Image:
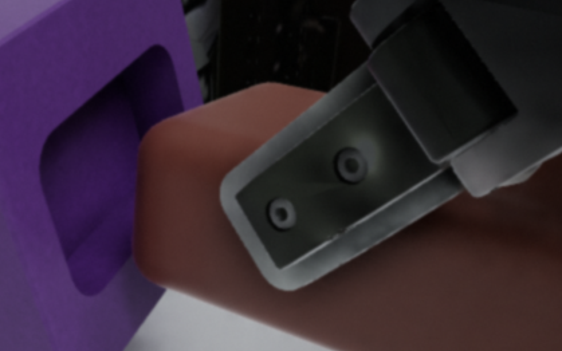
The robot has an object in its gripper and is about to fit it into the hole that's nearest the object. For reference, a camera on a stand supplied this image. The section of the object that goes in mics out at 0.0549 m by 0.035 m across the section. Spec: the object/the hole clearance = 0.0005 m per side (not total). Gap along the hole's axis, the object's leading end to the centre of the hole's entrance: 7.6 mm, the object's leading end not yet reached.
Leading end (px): (191, 169)
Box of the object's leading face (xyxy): [124, 87, 249, 263]

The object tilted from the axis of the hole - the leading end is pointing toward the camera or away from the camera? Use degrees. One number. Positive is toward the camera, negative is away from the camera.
-2

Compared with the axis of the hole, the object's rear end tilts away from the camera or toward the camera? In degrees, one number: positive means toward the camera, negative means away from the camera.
2

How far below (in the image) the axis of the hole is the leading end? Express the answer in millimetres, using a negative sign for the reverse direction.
1.0

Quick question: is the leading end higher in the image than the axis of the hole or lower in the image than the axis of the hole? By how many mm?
1.0 mm lower
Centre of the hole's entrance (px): (127, 163)
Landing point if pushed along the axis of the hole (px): (161, 168)
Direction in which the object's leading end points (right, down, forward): [-0.82, -0.26, 0.52]
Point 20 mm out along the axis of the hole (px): (214, 165)

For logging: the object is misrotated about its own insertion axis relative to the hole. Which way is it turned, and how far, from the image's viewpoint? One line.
clockwise 14 degrees

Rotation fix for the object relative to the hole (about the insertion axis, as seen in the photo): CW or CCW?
CCW

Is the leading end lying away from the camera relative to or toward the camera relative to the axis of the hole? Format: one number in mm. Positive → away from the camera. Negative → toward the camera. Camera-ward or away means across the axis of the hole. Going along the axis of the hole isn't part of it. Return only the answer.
14.4
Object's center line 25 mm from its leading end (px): (296, 199)

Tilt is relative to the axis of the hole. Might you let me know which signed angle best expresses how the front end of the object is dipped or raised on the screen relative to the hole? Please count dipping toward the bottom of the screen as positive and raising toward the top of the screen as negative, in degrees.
-13°

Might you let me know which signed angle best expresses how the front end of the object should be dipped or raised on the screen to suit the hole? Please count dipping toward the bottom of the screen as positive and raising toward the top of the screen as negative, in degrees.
+13°

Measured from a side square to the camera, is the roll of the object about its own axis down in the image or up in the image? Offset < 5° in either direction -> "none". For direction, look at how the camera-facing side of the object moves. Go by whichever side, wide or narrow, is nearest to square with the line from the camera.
Down
